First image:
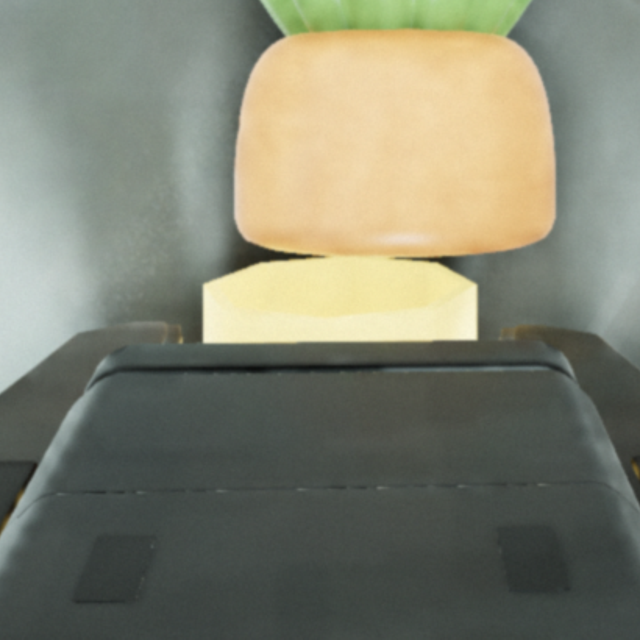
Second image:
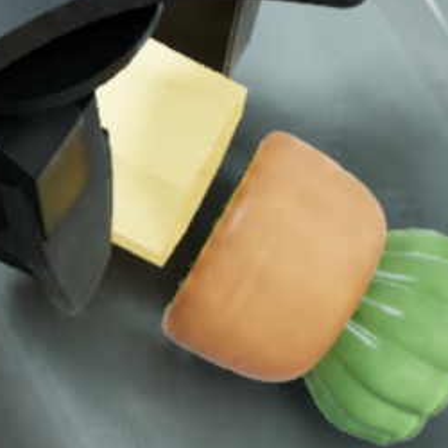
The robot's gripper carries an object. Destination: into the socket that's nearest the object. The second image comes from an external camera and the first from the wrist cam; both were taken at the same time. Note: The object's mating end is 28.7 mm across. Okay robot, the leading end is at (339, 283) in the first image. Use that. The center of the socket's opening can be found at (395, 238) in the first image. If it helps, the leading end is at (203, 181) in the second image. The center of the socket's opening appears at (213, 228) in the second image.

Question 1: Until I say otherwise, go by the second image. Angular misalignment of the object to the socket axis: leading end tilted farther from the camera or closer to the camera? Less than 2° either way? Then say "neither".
closer
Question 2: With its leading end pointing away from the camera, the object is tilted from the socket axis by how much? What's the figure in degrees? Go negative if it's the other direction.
-4
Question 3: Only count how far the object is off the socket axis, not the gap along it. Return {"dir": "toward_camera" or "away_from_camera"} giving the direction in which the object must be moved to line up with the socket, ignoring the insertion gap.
{"dir": "toward_camera"}
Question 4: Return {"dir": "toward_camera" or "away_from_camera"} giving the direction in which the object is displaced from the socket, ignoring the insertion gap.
{"dir": "away_from_camera"}
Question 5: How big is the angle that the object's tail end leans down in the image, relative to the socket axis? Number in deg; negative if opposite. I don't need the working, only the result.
3
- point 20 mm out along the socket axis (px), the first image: (396, 418)
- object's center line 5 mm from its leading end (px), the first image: (339, 327)
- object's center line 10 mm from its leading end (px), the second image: (146, 152)
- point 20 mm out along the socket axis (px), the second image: (98, 162)
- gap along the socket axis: 5 mm
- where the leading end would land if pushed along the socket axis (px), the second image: (230, 196)
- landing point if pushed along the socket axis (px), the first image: (339, 239)
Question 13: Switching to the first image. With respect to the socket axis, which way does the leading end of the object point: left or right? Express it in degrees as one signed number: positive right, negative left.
-1
